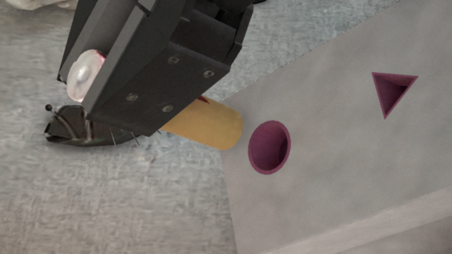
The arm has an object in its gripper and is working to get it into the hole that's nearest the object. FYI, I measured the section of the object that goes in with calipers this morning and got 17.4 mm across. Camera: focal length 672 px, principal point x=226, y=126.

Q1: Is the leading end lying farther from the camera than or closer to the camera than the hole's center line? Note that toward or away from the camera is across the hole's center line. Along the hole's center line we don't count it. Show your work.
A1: Leading end at x=226, y=129, hole at x=268, y=147
Gap along the axis ≈ 16.0 mm
Pushed straight in, it lands at x=253, y=135
Its miss has a component of 18.0 px farther from the camera
Scale that way ≈ 1.84 px/mm
Offset = 18.0 / 1.84 = 9.8 mm
Answer: farther

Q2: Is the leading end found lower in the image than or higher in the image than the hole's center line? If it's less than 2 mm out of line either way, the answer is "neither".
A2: higher

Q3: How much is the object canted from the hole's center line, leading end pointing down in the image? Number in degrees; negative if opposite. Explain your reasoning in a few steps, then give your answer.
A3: Leading end at x=226, y=129
50 mm back along its center line: x=132, y=93
If it were straight, that would be at x=127, y=104
The difference has a component of 12.3 px up in the image
At about 2.91 px/mm, that's 12.3 / 2.91 = 4.2 mm
Its tail end leans asin(4.2 / 50) = 5° that way, so its leading end points down in the image
Answer: +5

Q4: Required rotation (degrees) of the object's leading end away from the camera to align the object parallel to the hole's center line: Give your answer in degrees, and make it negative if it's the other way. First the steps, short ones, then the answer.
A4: Leading end at x=226, y=129
50 mm back along its center line: x=132, y=93
If it were straight, that would be at x=127, y=104
The difference has a component of 2.1 px closer to the camera
At about 1.77 px/mm, that's 2.1 / 1.77 = 1.2 mm
Its tail end leans asin(1.2 / 50) = 1° that way, so its leading end points farther from the camera
Answer: -1
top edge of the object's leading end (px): x=232, y=108
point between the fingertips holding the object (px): x=108, y=100
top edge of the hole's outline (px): x=274, y=123
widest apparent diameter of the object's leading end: 43 px
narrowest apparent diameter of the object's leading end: 31 px
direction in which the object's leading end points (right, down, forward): [0.64, 0.25, 0.72]
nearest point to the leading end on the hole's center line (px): x=242, y=141
